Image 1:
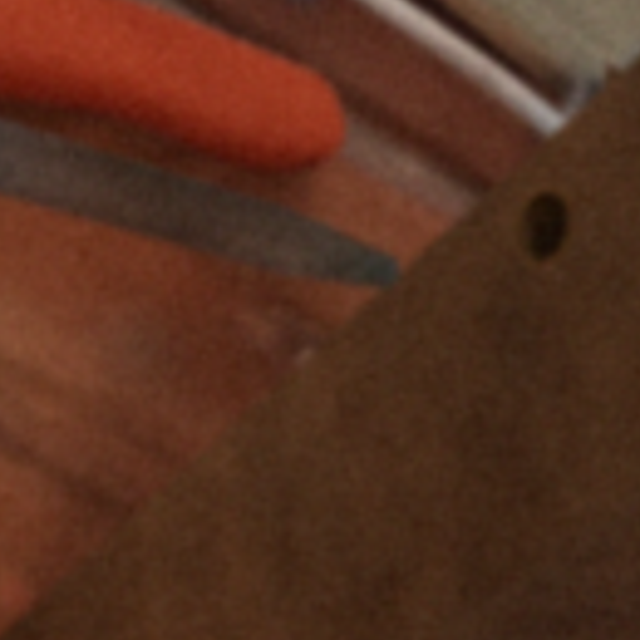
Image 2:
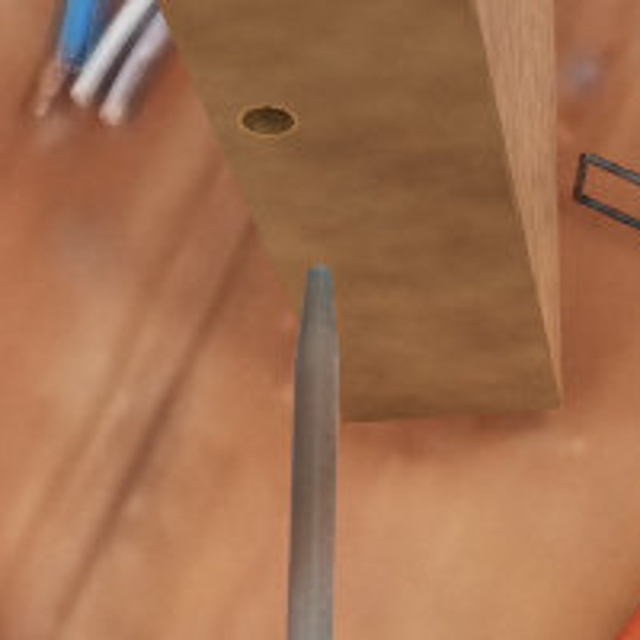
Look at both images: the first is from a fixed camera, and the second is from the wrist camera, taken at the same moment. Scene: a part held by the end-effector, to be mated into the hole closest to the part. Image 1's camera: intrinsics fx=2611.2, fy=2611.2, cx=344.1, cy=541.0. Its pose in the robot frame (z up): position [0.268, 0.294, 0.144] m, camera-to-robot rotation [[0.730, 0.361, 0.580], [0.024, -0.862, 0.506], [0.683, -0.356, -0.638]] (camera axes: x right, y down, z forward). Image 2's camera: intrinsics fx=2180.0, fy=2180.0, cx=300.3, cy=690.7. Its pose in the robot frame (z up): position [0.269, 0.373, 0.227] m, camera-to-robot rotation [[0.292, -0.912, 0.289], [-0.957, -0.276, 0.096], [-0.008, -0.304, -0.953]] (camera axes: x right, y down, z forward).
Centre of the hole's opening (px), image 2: x=267, y=121
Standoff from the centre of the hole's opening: 15 mm
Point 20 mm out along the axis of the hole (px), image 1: x=352, y=169
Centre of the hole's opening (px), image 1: x=543, y=226
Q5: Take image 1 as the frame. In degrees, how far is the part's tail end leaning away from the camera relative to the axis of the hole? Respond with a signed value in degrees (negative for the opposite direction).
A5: -1
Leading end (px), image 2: x=319, y=271
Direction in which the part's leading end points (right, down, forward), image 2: [0.02, -0.94, 0.33]
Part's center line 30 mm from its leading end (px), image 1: x=57, y=177
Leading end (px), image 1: x=386, y=271
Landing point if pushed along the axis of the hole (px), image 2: x=321, y=139
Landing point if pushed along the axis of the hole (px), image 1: x=526, y=308
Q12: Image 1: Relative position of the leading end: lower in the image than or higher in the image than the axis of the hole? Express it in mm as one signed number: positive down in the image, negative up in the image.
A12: 6
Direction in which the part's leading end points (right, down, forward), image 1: [0.69, 0.12, 0.71]
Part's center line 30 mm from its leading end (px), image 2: x=313, y=552
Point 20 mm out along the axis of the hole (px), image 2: x=263, y=302
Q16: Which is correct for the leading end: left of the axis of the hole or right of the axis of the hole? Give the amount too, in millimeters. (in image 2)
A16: Right, 5 mm
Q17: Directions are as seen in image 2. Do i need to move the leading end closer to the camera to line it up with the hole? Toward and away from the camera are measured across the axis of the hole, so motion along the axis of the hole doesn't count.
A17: Yes
